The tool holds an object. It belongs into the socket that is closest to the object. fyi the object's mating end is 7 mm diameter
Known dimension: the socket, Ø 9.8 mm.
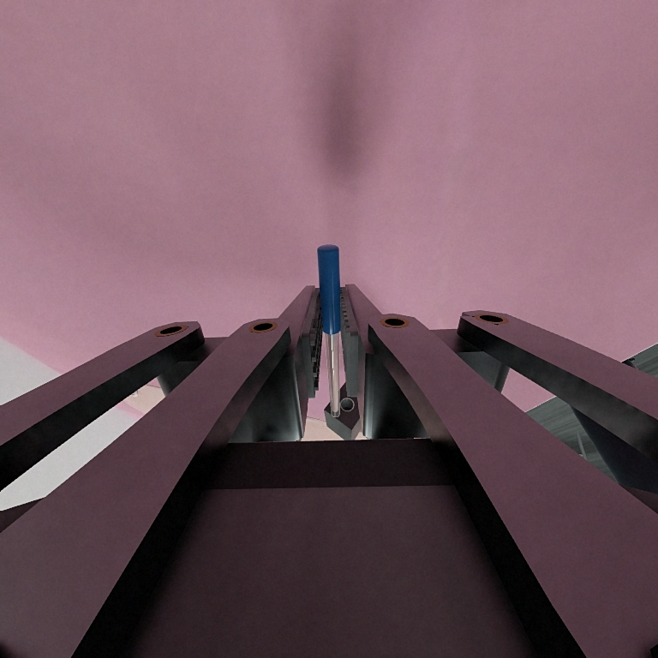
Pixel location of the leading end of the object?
[335, 413]

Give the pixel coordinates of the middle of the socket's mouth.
[347, 404]

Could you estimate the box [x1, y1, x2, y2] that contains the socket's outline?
[340, 398, 353, 410]

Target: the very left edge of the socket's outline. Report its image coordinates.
[340, 404]

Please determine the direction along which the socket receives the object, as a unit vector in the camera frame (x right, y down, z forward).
[0.06, 0.69, 0.72]

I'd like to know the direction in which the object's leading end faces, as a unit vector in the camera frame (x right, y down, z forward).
[0.04, 0.77, 0.63]

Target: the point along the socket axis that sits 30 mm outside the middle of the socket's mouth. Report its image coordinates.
[347, 385]

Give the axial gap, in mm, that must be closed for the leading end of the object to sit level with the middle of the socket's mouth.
2.3 mm

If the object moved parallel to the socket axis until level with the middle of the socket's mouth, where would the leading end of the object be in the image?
[335, 414]

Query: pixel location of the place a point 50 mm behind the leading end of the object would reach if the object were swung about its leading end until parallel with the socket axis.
[332, 379]

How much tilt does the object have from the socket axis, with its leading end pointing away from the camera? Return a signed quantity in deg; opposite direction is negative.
-7

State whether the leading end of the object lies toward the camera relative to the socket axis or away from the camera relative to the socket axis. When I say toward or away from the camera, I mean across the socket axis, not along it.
toward

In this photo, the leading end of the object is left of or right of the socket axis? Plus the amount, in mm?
left, 9.3 mm

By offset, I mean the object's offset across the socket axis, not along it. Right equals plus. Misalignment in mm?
-9.3 mm
